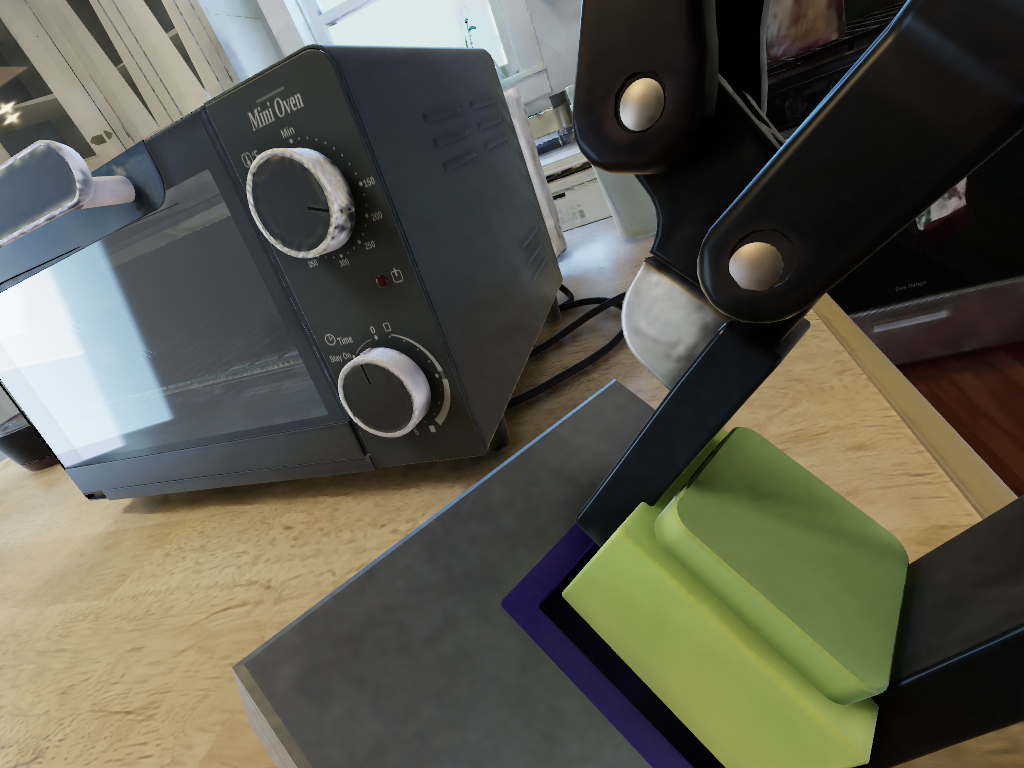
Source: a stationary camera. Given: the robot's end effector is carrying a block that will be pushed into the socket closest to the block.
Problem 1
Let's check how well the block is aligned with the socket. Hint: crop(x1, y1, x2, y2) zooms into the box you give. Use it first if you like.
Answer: crop(390, 238, 920, 768)
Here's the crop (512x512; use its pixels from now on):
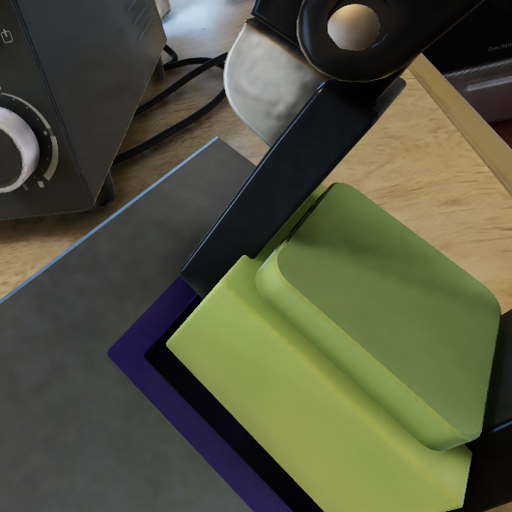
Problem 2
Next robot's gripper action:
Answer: It's lined up and straight, so guide it straight in.
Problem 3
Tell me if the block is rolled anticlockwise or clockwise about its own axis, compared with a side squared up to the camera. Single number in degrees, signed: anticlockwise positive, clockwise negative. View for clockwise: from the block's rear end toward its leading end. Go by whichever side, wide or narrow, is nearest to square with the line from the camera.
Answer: 15.0
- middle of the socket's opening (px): (290, 363)
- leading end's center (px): (293, 357)
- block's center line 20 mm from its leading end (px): (374, 297)
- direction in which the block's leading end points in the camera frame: [-0.30, 0.70, 0.65]
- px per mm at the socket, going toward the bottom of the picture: 7.1
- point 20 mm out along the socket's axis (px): (367, 306)
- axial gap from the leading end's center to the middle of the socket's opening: 1.6 mm
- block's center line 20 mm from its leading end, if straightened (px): (372, 297)
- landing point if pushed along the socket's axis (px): (288, 361)
